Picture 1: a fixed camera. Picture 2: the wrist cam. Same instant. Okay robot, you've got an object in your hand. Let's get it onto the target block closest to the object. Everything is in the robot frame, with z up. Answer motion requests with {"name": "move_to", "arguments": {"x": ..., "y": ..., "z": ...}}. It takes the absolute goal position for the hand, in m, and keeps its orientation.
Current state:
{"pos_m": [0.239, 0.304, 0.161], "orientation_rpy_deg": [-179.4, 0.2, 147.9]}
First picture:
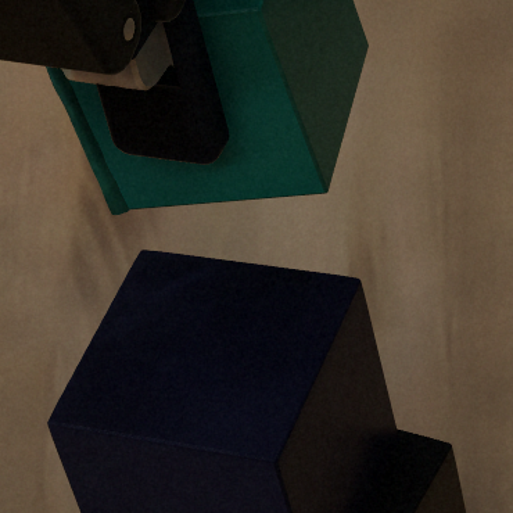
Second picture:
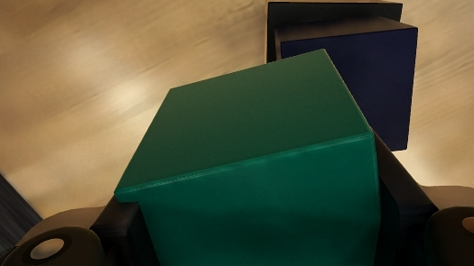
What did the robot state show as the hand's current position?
[0.239, 0.304, 0.161]
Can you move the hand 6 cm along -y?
{"name": "move_to", "arguments": {"x": 0.239, "y": 0.244, "z": 0.161}}
